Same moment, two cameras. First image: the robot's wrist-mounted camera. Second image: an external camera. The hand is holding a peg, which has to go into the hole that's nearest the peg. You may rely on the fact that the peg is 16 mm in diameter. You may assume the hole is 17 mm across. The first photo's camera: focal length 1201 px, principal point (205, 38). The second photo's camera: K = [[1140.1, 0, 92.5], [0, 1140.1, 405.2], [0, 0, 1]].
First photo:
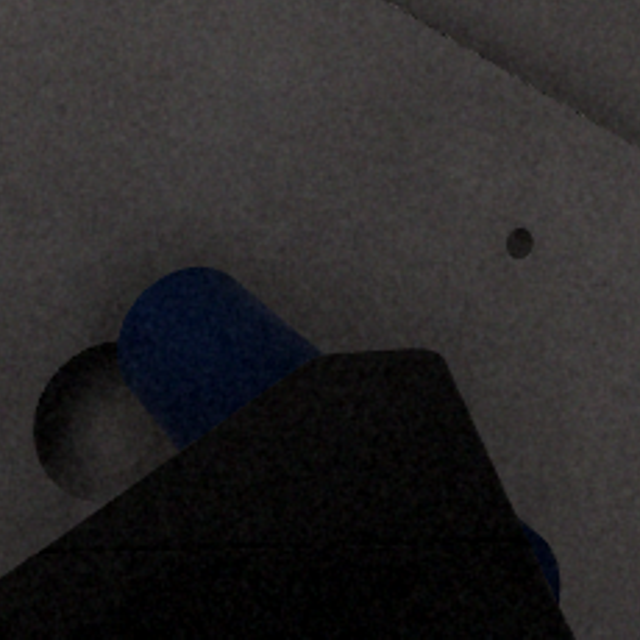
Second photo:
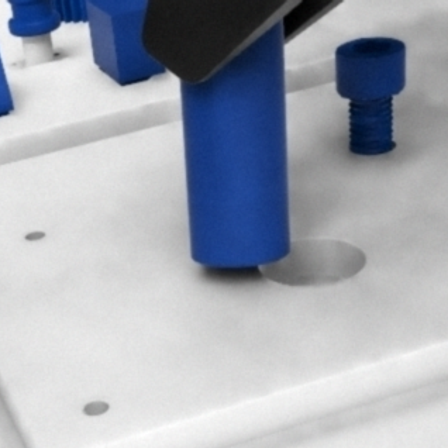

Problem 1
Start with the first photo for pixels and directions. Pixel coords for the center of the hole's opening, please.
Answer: (114, 422)
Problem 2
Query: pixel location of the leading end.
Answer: (185, 336)
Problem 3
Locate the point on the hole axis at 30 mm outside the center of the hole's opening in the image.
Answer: (205, 539)
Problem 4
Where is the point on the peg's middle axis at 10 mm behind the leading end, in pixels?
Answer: (227, 378)
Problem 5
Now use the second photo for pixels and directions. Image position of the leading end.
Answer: (240, 255)
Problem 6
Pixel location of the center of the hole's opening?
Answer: (311, 260)
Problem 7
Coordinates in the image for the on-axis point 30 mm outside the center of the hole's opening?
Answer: (304, 80)
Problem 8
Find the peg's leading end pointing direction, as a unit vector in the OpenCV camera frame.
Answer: [0.09, 0.93, 0.35]
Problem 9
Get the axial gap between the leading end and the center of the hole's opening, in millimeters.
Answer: 3.5
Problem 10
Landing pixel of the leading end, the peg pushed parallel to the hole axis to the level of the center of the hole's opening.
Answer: (242, 275)
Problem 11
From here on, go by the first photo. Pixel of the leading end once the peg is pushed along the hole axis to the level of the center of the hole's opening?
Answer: (175, 328)
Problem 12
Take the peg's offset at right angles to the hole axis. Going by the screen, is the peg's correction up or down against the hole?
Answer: The correction is down on the screen.
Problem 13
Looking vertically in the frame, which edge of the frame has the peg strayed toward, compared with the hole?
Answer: The top edge
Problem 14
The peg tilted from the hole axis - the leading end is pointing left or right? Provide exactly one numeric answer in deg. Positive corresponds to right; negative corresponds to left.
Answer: -6.8
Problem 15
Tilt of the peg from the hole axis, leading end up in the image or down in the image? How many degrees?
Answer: 10.5° up
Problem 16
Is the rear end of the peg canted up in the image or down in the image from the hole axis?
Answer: Down
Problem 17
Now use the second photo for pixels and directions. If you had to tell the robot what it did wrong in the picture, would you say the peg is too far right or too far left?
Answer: I'd say it's too far left.
